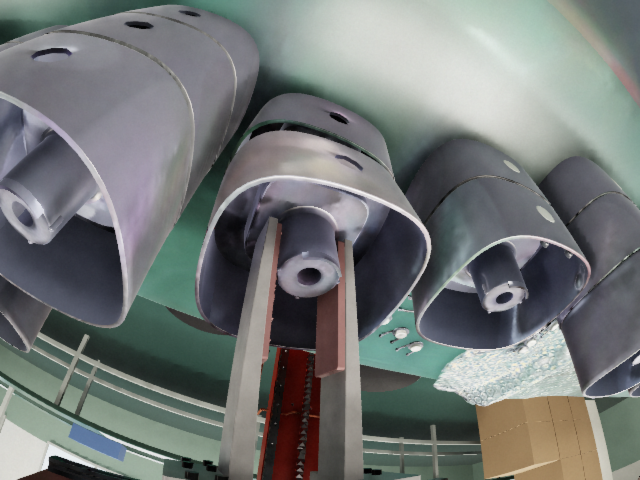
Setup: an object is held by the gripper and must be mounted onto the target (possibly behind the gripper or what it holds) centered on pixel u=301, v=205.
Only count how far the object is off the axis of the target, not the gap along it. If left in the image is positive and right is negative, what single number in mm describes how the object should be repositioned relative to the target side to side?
+1.4 mm
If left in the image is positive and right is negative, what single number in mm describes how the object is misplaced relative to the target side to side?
-1.4 mm
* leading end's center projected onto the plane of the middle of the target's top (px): (304, 207)
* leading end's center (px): (301, 219)
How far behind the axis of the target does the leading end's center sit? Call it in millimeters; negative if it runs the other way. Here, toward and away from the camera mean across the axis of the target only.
0.5
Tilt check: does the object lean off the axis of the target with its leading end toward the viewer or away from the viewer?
away
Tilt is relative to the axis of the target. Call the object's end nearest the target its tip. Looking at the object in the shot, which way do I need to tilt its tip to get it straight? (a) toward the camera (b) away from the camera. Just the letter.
a
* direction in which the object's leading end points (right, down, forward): [-0.11, -0.61, 0.78]
